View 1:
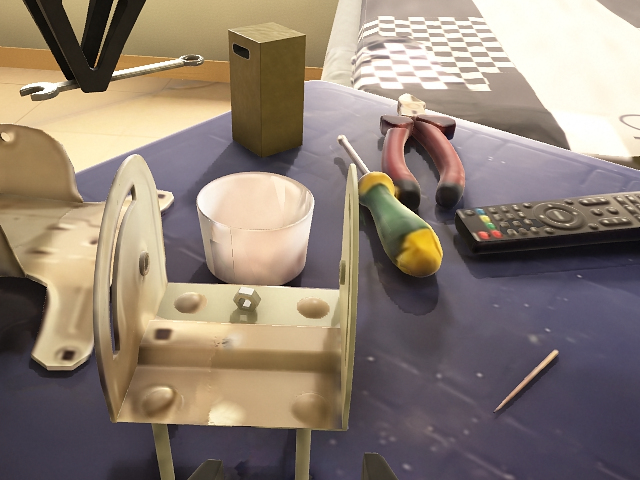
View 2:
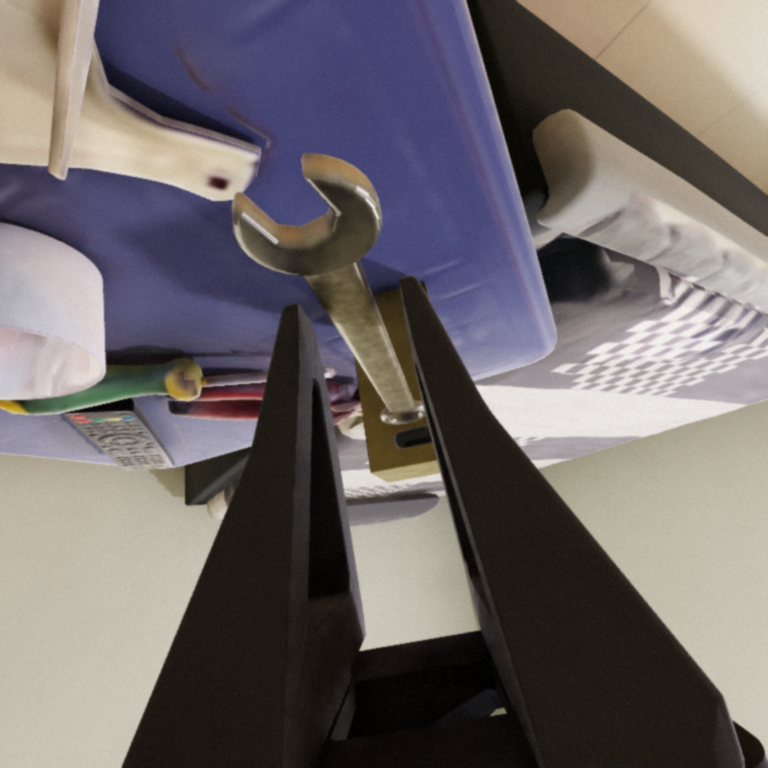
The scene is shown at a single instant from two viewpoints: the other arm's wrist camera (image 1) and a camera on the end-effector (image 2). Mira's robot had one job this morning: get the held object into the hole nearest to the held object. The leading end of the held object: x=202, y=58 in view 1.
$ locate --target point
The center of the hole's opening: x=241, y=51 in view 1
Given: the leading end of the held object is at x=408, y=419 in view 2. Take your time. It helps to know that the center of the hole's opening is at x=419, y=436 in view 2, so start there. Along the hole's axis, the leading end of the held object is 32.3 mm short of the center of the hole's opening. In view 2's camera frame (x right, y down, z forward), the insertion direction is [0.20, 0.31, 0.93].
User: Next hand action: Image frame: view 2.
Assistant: It's lined up and straight, so push it straight in.
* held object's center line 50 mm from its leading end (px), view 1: x=136, y=71
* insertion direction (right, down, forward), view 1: [0.77, -0.33, 0.55]
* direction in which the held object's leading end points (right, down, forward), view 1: [0.78, -0.34, 0.52]
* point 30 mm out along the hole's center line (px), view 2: x=408, y=420
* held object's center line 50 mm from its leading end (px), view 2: x=384, y=372
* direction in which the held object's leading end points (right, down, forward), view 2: [0.18, 0.34, 0.92]
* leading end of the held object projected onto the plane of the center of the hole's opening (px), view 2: x=419, y=436
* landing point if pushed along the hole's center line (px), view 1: x=241, y=51
